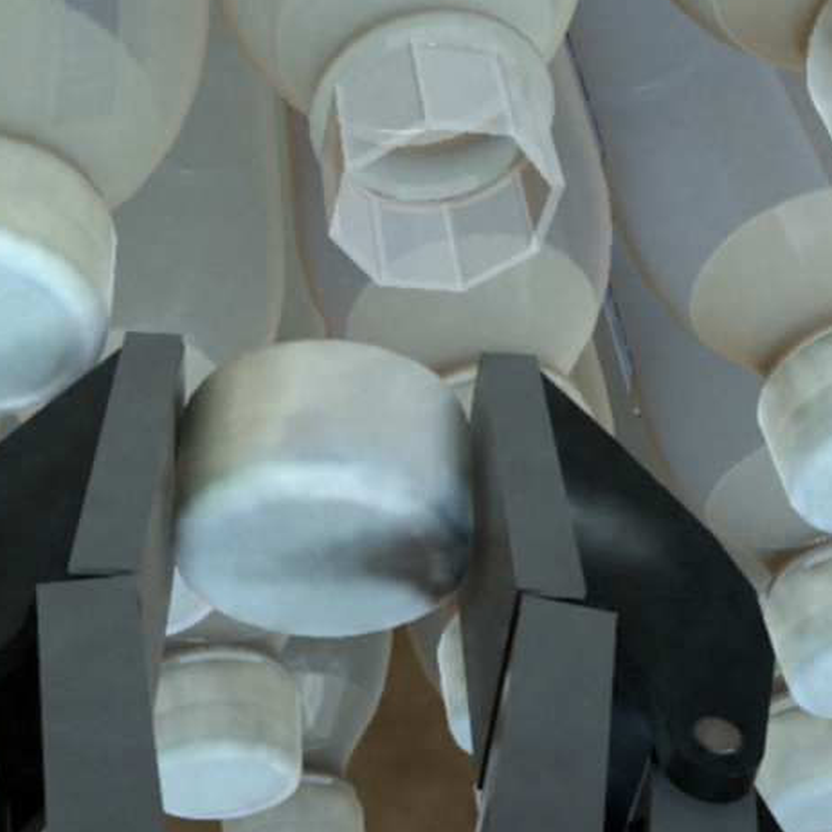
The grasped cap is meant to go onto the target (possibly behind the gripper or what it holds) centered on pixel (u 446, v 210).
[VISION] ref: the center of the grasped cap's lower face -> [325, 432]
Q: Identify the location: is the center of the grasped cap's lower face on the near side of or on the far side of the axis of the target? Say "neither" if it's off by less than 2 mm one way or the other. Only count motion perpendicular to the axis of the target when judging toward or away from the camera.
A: Far side

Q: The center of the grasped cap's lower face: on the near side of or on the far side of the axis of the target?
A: Far side
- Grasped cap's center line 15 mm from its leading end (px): [321, 544]
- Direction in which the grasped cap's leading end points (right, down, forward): [0.01, -0.76, 0.65]
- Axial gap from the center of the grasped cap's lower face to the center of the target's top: 0.018 m
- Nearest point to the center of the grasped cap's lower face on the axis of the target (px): [468, 324]
